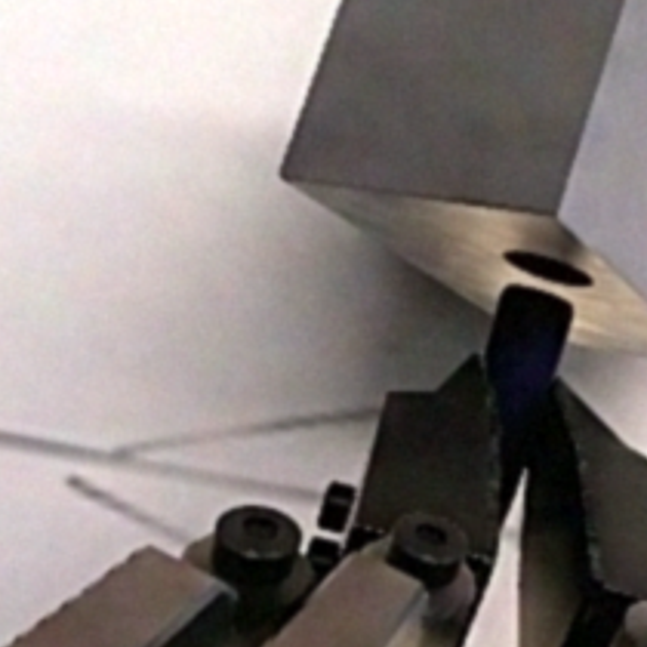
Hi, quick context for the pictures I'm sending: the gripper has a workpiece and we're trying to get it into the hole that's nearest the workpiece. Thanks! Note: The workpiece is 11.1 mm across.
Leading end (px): [539, 296]
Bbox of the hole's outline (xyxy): [502, 250, 593, 287]
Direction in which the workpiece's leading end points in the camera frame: [0.28, -0.95, 0.13]
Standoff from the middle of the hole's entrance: 2.4 mm
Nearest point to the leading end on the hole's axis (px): [543, 285]
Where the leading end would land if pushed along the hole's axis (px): [544, 281]

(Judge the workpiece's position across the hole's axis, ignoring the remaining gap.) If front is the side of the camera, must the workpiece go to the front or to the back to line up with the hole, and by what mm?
To the front, 7.6 mm.

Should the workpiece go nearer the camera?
Yes
